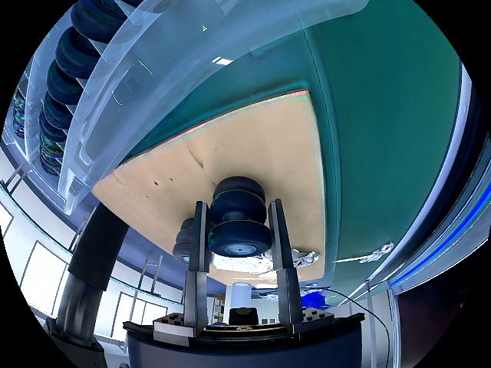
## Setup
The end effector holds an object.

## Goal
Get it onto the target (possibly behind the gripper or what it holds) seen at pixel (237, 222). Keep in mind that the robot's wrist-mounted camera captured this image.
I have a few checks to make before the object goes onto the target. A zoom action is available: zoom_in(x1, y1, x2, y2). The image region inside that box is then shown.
zoom_in(190, 180, 300, 290)
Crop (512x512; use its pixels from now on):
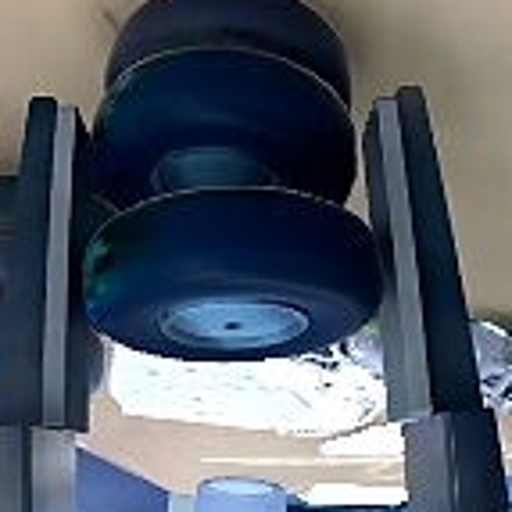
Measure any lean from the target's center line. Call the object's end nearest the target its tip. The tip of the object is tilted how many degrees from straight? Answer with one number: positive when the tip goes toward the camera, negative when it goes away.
+4°
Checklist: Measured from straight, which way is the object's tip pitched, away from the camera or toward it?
The tip is pitched 4° toward the camera.
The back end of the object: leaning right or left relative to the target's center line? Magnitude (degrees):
Right, 7°
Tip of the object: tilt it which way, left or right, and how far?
7° to the right
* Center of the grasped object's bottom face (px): x=231, y=242
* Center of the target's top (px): x=219, y=196
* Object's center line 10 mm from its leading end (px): x=233, y=303
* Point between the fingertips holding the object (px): x=227, y=123
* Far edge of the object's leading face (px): x=224, y=290
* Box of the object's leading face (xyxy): [96, 178, 365, 289]
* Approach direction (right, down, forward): [0.06, -0.71, 0.71]
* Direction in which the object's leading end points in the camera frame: [-0.05, -0.76, 0.65]
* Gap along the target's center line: 9.2 mm
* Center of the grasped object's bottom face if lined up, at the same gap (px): x=213, y=246
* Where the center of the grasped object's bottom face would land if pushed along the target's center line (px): x=235, y=191
